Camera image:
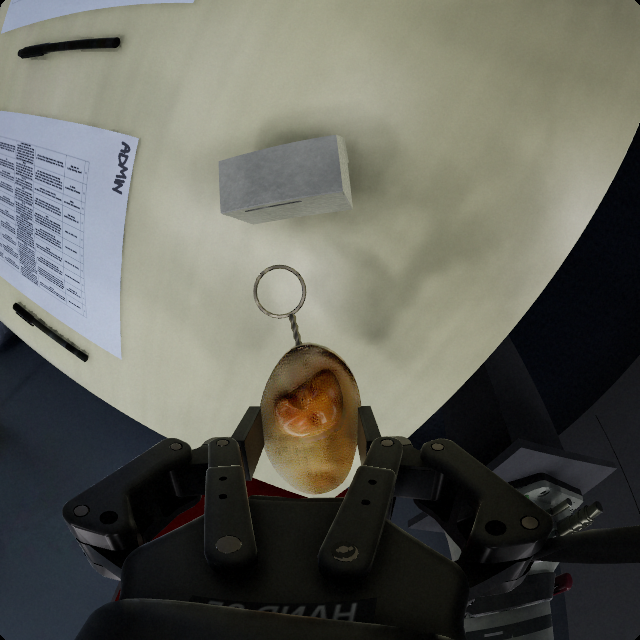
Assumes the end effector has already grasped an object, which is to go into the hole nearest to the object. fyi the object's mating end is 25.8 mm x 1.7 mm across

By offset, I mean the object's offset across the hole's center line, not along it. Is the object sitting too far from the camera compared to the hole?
Yes
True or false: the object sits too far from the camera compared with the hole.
True
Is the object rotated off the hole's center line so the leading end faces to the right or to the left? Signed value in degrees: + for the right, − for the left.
1
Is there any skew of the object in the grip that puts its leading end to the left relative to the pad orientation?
yes
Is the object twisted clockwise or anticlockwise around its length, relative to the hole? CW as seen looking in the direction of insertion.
clockwise
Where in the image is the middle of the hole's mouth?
(272, 206)
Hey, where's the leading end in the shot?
(276, 264)
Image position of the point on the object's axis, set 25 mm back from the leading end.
(281, 316)
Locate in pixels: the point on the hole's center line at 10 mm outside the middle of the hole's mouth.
(274, 228)
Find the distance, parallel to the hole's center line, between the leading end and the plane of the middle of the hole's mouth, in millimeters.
25.1 mm
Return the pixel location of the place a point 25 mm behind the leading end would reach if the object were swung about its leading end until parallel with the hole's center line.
(282, 316)
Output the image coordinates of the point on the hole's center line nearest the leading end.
(277, 262)
